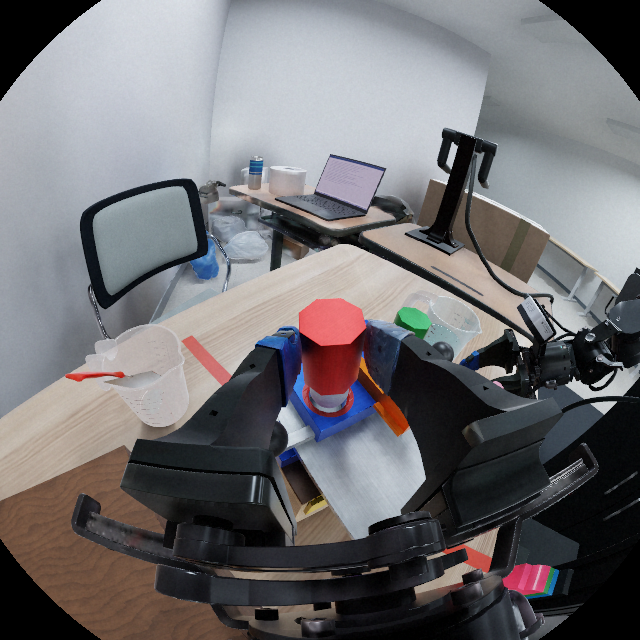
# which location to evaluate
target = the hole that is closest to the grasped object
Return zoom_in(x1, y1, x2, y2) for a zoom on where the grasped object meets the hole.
zoom_in(270, 280, 430, 440)
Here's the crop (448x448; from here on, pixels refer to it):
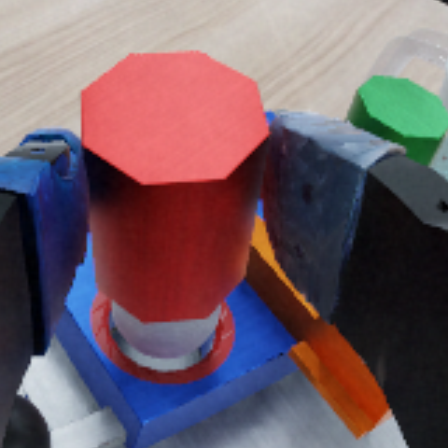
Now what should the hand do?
Swing the grasped object's rear end 7° right and 9° to the far side, pivoting on its lower end. Shift the grasped object 2.6 mm to the far side. Then push it straight in.
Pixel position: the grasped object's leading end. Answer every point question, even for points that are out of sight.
[165, 317]
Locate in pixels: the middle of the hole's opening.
[163, 321]
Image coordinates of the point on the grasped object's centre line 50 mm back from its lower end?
[171, 169]
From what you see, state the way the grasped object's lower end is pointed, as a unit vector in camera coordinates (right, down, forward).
[0.01, 0.71, 0.71]
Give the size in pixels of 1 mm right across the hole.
4.5
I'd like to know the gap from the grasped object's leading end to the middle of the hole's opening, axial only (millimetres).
5.0 mm
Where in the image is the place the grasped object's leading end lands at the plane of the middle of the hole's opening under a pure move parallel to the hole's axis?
[161, 330]
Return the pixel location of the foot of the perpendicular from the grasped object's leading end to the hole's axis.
[167, 308]
